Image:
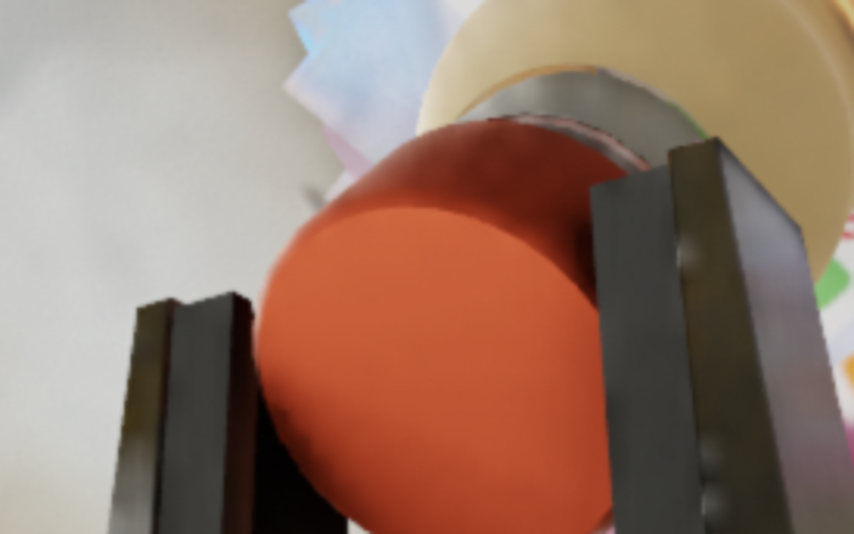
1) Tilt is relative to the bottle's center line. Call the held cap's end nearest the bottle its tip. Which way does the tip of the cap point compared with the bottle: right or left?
Right
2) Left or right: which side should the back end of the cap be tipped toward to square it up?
Right
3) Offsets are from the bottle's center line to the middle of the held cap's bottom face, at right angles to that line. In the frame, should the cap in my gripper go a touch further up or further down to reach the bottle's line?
up
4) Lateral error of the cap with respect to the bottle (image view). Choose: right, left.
Left
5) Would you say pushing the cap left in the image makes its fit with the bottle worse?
Yes
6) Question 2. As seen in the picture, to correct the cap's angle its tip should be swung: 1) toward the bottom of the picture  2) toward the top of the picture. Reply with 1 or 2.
1
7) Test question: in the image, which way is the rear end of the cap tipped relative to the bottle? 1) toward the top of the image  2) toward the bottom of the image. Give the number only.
2
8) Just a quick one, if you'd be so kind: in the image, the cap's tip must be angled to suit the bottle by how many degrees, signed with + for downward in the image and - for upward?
+6°
